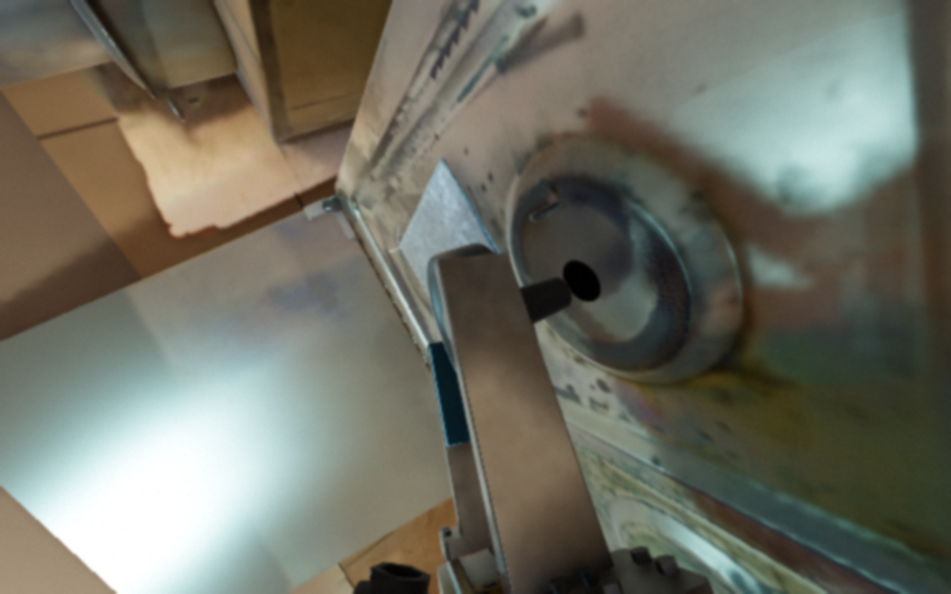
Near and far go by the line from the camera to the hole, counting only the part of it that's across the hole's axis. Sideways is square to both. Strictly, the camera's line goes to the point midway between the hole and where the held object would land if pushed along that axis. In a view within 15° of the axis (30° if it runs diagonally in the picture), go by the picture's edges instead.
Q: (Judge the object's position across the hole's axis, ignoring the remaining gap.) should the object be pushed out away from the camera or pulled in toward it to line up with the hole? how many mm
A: pulled in toward the camera, 2.1 mm
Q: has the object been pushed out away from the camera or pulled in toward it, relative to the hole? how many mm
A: pushed out away from the camera, 2.1 mm
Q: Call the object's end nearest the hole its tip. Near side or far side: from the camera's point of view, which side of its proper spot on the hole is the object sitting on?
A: Far side
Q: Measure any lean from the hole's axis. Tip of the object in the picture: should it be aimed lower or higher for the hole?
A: higher
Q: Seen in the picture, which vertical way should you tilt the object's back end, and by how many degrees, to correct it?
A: Down, 11°
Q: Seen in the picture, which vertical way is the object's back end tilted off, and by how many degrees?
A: Up, 11°
